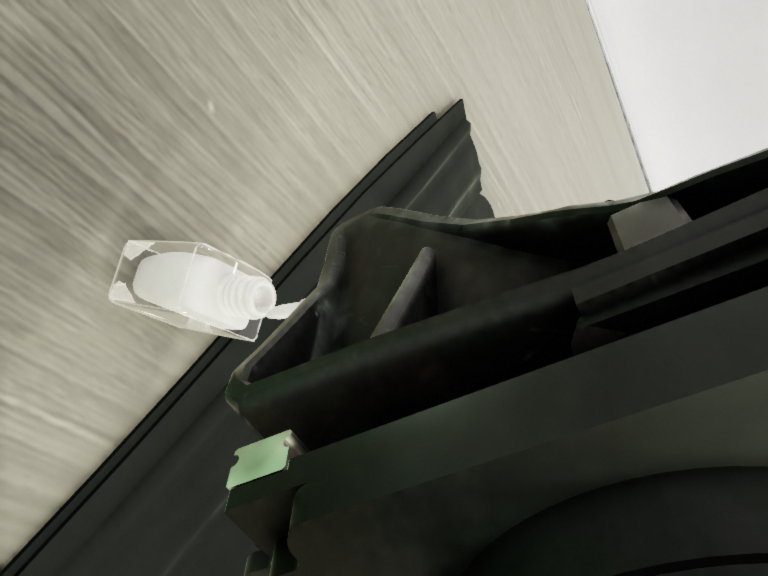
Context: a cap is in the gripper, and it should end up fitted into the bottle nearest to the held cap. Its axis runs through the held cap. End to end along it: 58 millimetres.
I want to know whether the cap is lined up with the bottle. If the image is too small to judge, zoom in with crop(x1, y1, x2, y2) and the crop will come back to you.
crop(200, 250, 300, 350)
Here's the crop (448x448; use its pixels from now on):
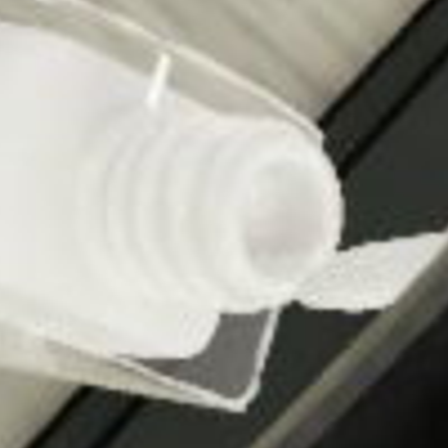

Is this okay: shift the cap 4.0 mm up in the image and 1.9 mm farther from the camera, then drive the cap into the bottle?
Not yet. Tilt the cap's rear end 15° down in the image, pivoting on its leading end. Then make that move, and push it straight in.

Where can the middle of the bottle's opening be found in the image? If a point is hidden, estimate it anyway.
[286, 219]

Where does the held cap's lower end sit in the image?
[308, 289]

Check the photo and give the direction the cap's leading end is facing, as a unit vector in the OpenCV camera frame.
[-0.84, 0.18, 0.52]

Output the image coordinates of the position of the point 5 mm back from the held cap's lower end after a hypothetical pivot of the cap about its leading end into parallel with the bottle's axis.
[371, 298]

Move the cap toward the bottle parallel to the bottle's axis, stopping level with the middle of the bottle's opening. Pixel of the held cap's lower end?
[254, 282]
